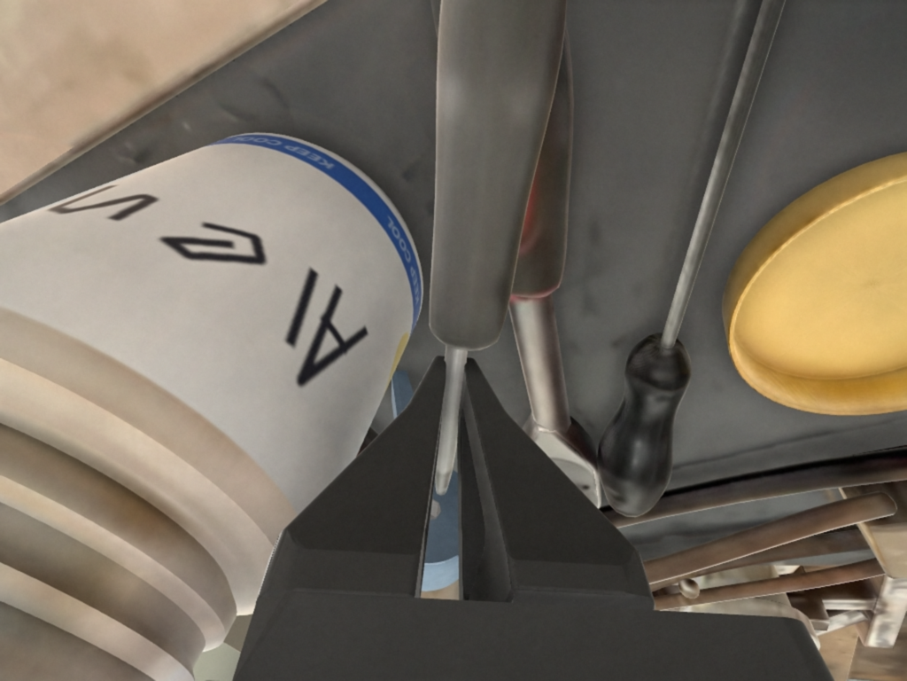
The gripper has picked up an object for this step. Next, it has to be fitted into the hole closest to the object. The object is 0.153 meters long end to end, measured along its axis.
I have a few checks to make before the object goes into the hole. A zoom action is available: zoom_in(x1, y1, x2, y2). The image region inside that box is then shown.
zoom_in(370, 430, 480, 540)
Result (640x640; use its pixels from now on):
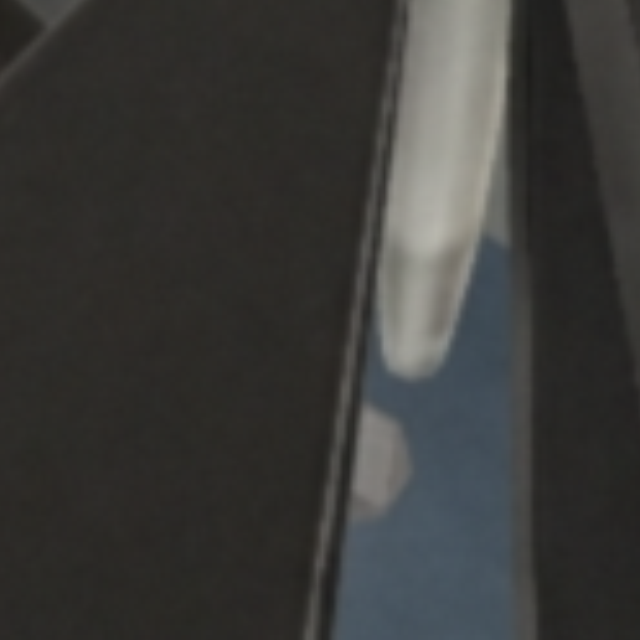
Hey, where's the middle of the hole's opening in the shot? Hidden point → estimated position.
(343, 460)
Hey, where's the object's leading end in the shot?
(412, 360)
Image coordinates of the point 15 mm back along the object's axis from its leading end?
(432, 185)
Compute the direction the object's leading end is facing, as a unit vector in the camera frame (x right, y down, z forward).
[-0.09, 0.86, 0.50]
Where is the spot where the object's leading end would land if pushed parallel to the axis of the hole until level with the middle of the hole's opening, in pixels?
(403, 440)
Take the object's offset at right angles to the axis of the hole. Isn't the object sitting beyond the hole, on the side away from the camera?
Yes
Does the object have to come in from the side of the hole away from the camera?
Yes
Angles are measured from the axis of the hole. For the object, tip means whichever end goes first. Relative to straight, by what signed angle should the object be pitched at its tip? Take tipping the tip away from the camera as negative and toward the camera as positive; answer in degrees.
-8°
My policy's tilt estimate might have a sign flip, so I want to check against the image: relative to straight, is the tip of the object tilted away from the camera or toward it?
The tip is tilted toward the camera.
